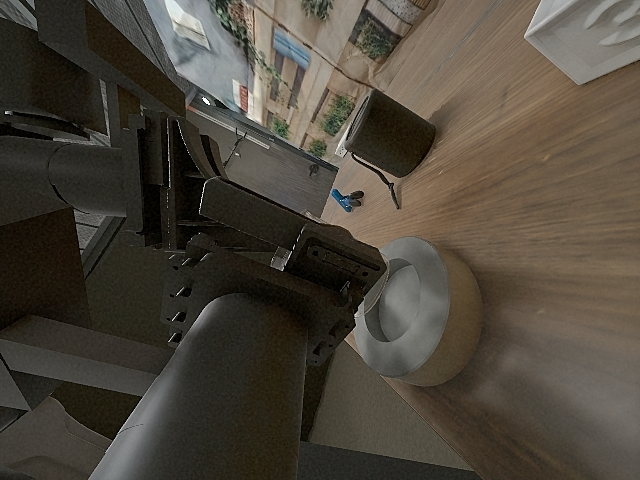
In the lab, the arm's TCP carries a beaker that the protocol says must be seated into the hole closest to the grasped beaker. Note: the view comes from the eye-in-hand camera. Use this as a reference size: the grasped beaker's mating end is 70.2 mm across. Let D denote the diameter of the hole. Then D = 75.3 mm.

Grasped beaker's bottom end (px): (370,286)
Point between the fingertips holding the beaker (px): (325,256)
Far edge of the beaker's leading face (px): (360,283)
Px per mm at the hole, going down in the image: 1.1
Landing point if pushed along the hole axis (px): (376,288)
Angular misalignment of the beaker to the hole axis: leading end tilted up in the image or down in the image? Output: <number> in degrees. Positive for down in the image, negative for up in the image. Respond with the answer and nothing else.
8
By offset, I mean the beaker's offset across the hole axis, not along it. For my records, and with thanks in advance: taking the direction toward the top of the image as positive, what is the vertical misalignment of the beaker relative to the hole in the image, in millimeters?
+3.7 mm
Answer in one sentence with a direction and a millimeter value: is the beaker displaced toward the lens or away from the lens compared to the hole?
It is displaced 20.8 mm away from the lens.
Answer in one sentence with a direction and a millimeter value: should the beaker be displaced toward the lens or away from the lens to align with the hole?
It should be displaced 20.8 mm toward the lens.
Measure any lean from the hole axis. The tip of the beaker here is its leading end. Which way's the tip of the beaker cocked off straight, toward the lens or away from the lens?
Toward
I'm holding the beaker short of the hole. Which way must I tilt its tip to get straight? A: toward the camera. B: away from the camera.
B
